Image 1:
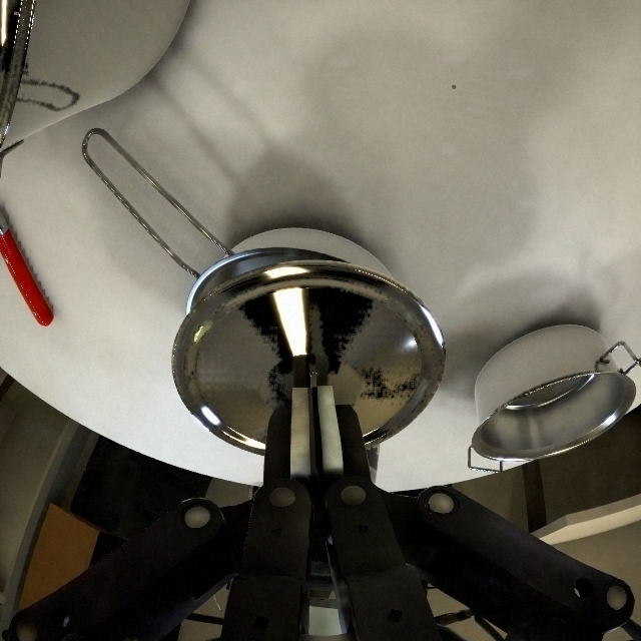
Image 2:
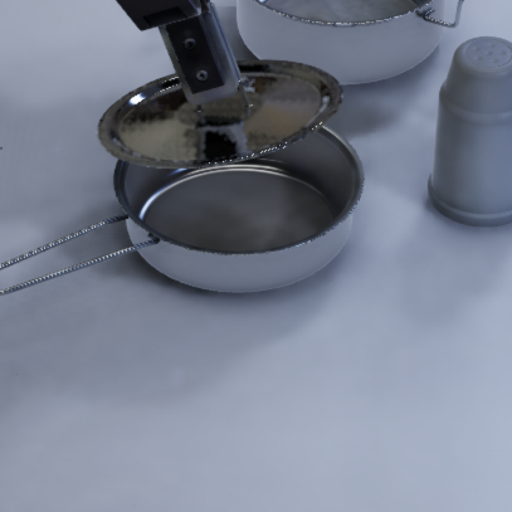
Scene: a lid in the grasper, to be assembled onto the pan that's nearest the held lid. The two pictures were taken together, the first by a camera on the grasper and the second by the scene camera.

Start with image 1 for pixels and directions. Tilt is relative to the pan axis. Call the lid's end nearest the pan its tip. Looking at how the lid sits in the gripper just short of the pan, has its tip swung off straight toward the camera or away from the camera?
Its tip has swung 12° away from the camera.
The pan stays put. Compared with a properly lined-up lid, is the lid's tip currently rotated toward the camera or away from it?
The tip is rotated 12° away from the camera.
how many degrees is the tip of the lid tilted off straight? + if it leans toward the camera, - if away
-12°
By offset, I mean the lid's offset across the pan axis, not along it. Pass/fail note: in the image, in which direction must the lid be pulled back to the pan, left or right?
Left
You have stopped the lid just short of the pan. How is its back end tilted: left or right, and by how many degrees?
Right, 10°
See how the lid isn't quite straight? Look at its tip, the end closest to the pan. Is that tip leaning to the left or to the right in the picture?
Left
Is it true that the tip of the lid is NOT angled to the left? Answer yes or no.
no
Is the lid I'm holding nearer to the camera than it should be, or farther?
It's nearer than it should be.
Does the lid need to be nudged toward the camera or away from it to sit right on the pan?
Away from it
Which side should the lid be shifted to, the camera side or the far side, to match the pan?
The far side, 8.8 mm.
